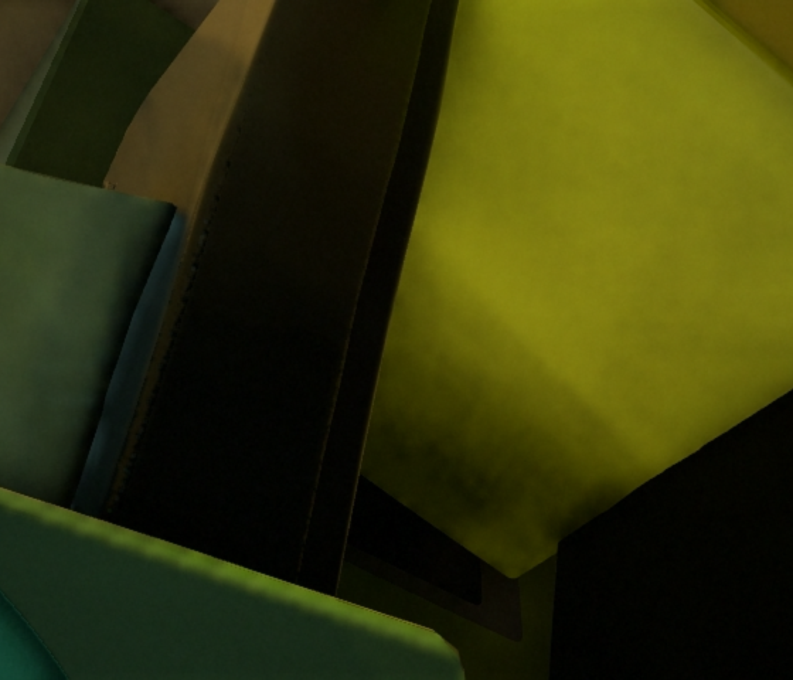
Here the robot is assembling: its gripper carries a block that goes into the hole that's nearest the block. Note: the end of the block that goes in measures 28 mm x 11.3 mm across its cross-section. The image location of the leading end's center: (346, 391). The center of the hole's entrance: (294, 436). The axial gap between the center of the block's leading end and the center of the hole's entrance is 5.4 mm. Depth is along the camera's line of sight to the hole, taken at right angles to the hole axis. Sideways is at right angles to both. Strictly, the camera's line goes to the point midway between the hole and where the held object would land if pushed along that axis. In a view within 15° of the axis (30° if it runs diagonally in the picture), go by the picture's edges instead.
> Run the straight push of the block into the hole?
Not yet. Swing the block's rear end 3° to the left and 3° away from the viewer, pivoting on its leading end. Twist it 10° anticlockwise, as seen from its rear end. Then push it straight in.
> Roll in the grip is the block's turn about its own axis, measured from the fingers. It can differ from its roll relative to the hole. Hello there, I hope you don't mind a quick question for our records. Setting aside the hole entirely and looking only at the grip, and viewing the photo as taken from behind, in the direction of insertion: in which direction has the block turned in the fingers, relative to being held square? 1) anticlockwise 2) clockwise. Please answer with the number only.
2
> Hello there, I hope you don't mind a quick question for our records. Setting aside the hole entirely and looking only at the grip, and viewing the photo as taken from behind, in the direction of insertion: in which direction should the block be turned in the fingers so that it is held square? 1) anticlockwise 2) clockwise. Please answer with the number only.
1
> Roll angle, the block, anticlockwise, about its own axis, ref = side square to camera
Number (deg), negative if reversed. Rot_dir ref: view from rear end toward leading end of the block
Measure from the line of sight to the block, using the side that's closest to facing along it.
+18
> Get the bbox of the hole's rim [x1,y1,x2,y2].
[60, 262, 481, 609]
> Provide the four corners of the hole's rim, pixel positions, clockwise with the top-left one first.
(105, 262), (476, 463), (481, 609), (60, 403)
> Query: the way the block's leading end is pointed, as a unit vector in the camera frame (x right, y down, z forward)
[-0.59, 0.55, 0.59]
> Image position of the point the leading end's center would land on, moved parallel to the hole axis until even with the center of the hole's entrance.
(296, 442)
